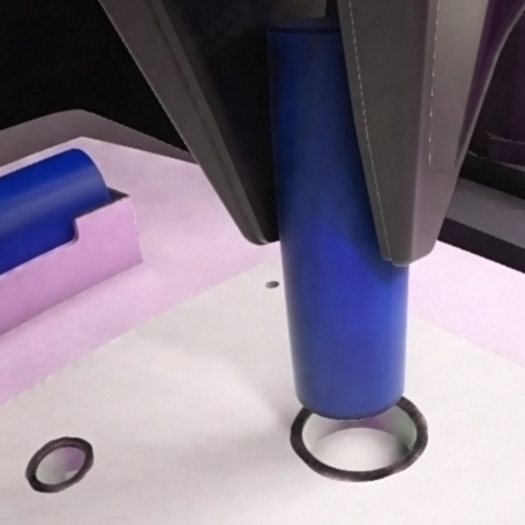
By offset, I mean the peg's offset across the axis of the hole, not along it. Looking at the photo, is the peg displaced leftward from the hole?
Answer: Yes

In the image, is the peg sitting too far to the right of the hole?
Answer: No

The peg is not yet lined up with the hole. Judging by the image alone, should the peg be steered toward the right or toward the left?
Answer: Toward the right

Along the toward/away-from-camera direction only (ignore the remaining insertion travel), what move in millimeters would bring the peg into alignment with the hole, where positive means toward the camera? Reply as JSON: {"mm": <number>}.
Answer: {"mm": -1.7}

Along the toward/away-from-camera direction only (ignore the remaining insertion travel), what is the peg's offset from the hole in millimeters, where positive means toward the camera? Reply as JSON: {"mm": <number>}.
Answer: {"mm": 1.7}
